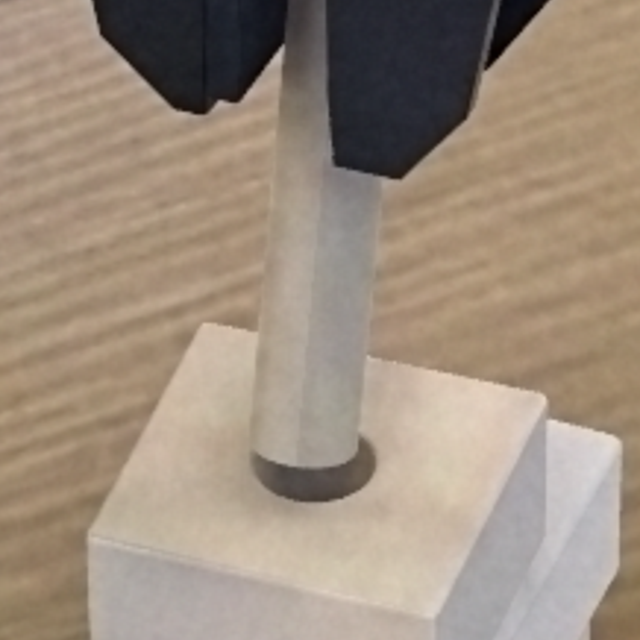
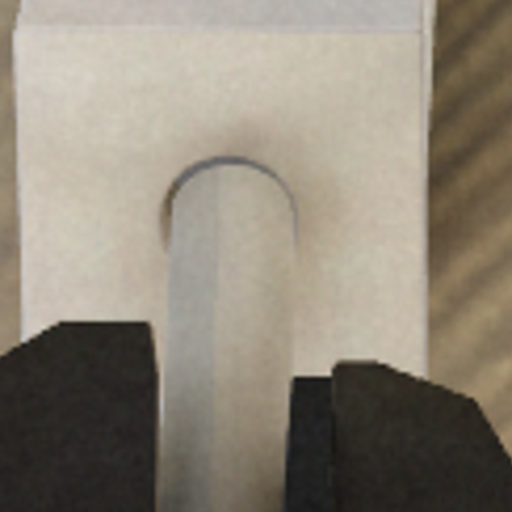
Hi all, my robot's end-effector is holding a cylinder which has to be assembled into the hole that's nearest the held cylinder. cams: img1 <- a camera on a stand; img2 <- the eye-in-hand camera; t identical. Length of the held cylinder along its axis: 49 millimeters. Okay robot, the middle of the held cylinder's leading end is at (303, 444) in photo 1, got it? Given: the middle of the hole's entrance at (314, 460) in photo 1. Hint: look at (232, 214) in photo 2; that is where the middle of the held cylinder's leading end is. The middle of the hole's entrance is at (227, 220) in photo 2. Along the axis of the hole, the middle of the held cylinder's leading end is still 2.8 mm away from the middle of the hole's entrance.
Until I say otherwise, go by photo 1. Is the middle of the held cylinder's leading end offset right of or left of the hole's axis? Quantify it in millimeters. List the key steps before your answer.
Leading end at (303, 444), hole at (314, 460)
Gap along the axis ≈ 2.8 mm
Pushed straight in, it lands at (303, 471)
Its miss has a component of 11.2 px left
Scale that way ≈ 12.47 px/mm
Offset = 11.2 / 12.47 = 0.9 mm
=> 0.9 mm left
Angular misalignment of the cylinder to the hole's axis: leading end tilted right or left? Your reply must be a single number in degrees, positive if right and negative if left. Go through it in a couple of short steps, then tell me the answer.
Leading end at (303, 444)
20 mm back along its center line: (324, 216)
If it were straight, that would be at (301, 247)
The difference has a component of 23.5 px right
At about 12.75 px/mm, that's 23.5 / 12.75 = 1.8 mm
Its back end leans asin(1.8 / 20) = 5° that way, so its leading end points left
=> -5
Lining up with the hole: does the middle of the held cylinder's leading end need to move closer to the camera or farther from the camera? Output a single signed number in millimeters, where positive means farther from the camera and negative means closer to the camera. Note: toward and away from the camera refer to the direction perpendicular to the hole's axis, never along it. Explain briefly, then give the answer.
Photo 1: leading end at (303, 444), hole at (314, 460)
Photo 2: leading end at (232, 214), hole at (227, 220)
Let g be the gap along the axis, d the offset away from photo 1's camera, and s the offset to the right in photo 1
s ≈ -0.9 mm
In photo 1 it looks 1.3 mm out along the axis: 0.77 g + 0.64 d = 1.3
In photo 2 it looks -0.5 mm out along the axis: 0.36 g + 0.87 d + 0.35 s = -0.5
Solving: g = 2.8 mm, d = -1.4 mm
=> 1.4
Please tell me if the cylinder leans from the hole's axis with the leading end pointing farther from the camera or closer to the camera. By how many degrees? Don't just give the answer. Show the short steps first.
If it were straight, the cylinder would be seen about 50° from end-on
It's seen about 64° from end-on
Its back end leans 64 - 50 = 14° farther from the camera, so its leading end points closer to the camera
=> 14° closer
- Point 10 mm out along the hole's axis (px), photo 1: (313, 364)
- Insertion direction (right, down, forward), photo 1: [0.01, 0.78, 0.62]
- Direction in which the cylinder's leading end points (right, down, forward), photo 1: [-0.08, 0.91, 0.41]
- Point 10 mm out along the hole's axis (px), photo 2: (225, 271)
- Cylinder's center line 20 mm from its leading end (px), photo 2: (228, 389)
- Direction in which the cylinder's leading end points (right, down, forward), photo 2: [-0.03, -0.60, 0.80]
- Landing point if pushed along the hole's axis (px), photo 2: (232, 200)
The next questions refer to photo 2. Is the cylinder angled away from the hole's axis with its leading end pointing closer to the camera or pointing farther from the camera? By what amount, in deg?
15° closer
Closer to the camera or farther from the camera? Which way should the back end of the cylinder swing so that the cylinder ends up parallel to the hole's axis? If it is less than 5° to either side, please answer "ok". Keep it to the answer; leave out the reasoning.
Closer
